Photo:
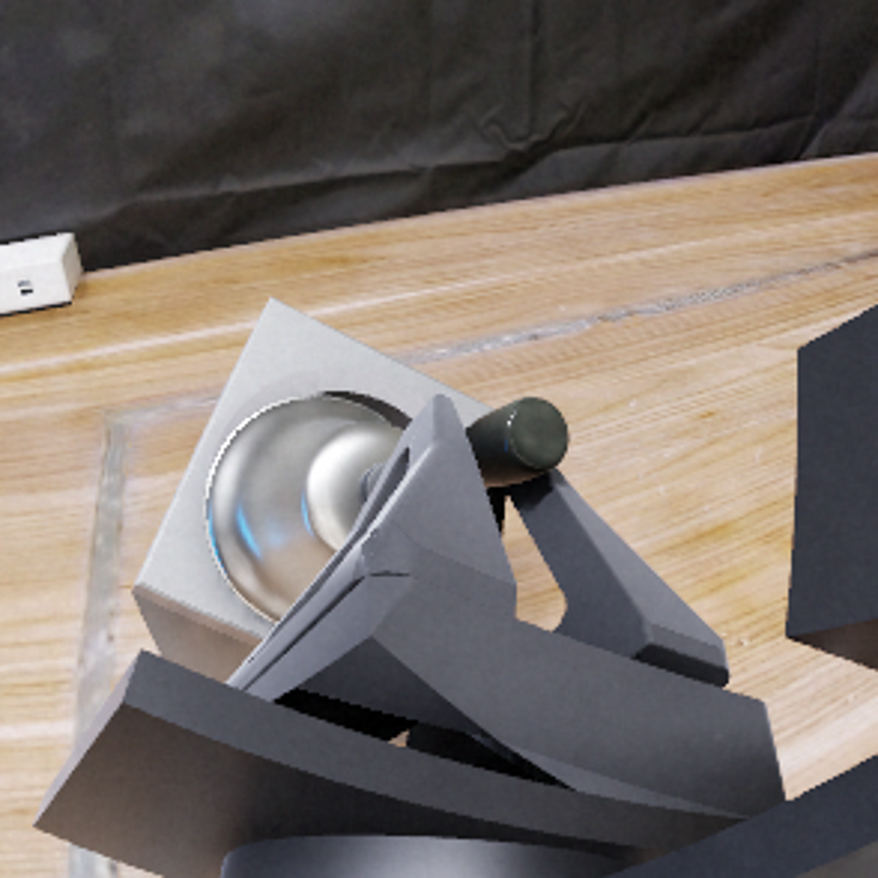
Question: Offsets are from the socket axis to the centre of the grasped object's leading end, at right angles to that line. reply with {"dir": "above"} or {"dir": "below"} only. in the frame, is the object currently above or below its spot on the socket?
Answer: {"dir": "below"}
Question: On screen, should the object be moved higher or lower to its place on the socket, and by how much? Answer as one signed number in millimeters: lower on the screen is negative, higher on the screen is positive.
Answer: +6.8 mm
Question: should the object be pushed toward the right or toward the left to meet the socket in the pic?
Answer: toward the right
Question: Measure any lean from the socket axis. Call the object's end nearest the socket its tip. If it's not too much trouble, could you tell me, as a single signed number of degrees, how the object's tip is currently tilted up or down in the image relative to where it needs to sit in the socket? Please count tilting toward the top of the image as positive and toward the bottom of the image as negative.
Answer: +5°
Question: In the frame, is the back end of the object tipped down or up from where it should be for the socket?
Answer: down
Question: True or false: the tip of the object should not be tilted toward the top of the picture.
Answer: True
